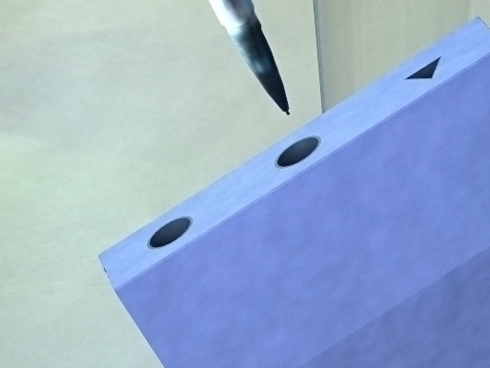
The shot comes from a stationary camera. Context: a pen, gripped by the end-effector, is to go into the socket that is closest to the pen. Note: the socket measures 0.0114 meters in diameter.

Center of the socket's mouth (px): [297, 152]
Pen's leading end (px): [288, 114]
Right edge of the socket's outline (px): [318, 139]
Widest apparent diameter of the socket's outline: 47 px
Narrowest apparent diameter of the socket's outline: 18 px
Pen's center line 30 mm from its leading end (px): [238, 15]
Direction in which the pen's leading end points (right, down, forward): [0.40, 0.76, 0.52]
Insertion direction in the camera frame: [0.50, 0.79, 0.35]
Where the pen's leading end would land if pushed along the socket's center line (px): [310, 149]
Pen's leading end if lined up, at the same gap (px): [275, 116]

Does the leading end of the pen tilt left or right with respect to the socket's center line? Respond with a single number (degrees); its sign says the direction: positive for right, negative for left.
-4

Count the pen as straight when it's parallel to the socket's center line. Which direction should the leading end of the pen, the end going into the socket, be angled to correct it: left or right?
right

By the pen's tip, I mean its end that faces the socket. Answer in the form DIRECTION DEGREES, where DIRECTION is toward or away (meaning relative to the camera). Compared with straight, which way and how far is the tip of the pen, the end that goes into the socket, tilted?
away 11

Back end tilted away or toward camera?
toward

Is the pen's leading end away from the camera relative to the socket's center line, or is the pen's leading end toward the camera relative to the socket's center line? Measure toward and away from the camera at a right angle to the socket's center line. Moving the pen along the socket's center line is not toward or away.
Toward

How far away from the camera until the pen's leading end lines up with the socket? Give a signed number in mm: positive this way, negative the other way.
3.0
